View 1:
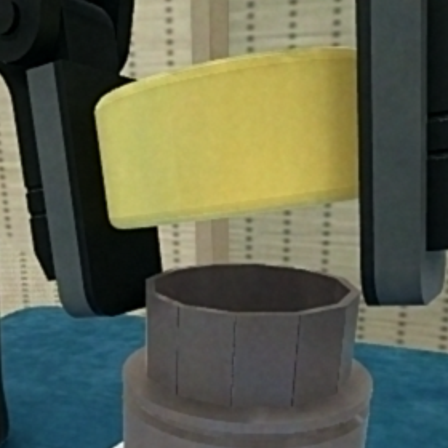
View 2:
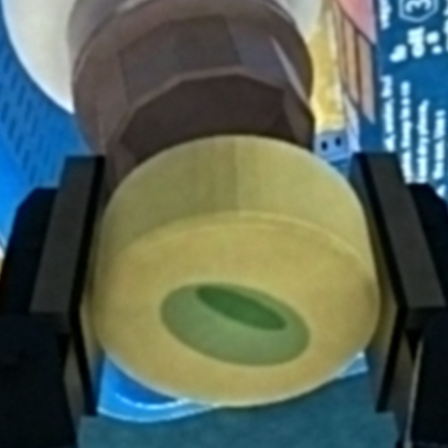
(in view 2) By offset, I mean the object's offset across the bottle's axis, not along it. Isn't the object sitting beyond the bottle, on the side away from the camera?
Yes

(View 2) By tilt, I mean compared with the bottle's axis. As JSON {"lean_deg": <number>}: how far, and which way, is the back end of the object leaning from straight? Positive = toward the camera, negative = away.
{"lean_deg": 5.4}

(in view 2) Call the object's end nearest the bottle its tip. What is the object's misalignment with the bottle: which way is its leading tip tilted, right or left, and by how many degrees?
Right, 9.3 degrees

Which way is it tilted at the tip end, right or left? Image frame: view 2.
right
